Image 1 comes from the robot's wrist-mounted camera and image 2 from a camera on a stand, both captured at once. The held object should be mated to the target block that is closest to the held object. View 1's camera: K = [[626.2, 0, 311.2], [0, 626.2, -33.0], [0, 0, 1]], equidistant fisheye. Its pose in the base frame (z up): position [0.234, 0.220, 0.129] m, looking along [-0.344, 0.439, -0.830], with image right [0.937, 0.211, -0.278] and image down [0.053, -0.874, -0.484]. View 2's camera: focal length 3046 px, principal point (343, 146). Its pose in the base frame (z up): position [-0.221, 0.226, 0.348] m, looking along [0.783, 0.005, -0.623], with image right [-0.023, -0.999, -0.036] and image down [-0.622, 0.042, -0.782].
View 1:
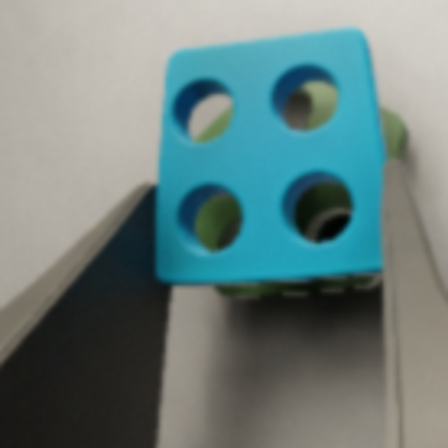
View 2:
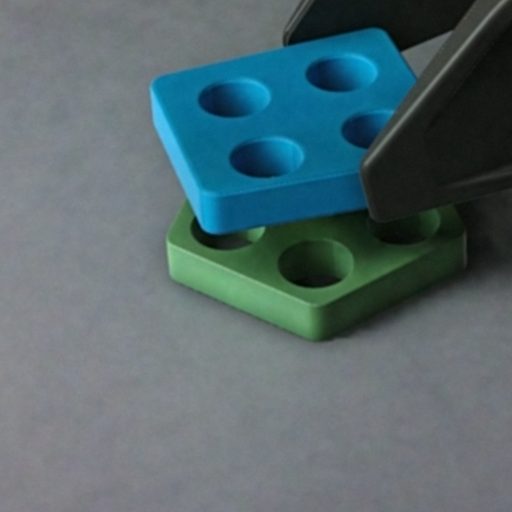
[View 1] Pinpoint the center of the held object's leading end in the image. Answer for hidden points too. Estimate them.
(275, 163)

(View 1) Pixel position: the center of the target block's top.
(286, 183)

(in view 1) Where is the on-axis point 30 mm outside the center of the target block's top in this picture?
(226, 149)

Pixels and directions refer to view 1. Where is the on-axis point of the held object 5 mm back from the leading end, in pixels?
(268, 157)

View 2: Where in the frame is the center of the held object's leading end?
(301, 152)

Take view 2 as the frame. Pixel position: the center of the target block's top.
(316, 206)

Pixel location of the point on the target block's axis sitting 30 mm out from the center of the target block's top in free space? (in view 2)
(308, 69)

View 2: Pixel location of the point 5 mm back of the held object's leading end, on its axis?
(300, 128)

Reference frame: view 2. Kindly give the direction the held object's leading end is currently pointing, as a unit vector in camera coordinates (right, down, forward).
[0.04, 0.82, 0.56]

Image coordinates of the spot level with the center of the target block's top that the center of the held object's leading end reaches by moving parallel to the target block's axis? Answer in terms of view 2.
(304, 202)

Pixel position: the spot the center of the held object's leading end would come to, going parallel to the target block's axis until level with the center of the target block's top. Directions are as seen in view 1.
(293, 174)

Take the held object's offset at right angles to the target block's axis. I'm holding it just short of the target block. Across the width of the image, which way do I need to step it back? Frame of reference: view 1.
To the left.

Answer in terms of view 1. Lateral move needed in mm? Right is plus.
-2 mm

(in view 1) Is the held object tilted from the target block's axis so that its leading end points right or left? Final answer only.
Left

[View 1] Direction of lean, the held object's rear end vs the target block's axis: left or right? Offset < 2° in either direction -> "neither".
Right

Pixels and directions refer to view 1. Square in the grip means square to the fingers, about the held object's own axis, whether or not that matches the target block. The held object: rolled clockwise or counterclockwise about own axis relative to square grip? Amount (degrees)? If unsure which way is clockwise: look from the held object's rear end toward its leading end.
0°

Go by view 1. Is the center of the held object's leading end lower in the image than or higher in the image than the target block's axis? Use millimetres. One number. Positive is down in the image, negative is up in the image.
-2

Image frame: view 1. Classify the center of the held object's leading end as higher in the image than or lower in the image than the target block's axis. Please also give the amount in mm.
2 mm higher

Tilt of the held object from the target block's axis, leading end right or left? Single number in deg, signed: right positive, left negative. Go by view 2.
0
